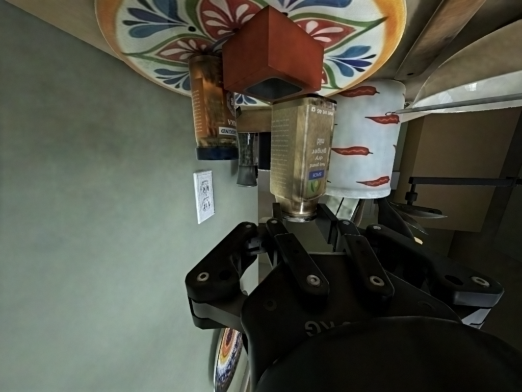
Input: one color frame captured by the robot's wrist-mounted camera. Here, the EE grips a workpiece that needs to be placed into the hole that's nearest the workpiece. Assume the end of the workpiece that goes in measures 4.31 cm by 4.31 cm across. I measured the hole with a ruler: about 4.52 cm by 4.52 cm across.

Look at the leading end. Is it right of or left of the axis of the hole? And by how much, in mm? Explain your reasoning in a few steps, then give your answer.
Leading end at (304, 101), hole at (273, 90)
Gap along the axis ≈ 19.0 mm
Pushed straight in, it lands at (305, 76)
Its miss has a component of 31.6 px right
Scale that way ≈ 1.09 px/mm
Offset = 31.6 / 1.09 = 29.0 mm
=> Right, 29.0 mm

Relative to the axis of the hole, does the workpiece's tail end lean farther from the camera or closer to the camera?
Farther
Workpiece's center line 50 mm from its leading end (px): (299, 160)
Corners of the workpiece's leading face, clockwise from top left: (269, 101), (311, 91), (340, 101), (299, 108)
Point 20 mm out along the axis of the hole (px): (272, 111)
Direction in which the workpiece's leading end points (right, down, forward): [0.01, -0.95, -0.30]
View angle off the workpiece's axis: 78 degrees
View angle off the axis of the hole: 72 degrees
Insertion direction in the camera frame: [0.00, -0.97, -0.24]
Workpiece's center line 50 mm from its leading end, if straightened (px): (300, 160)
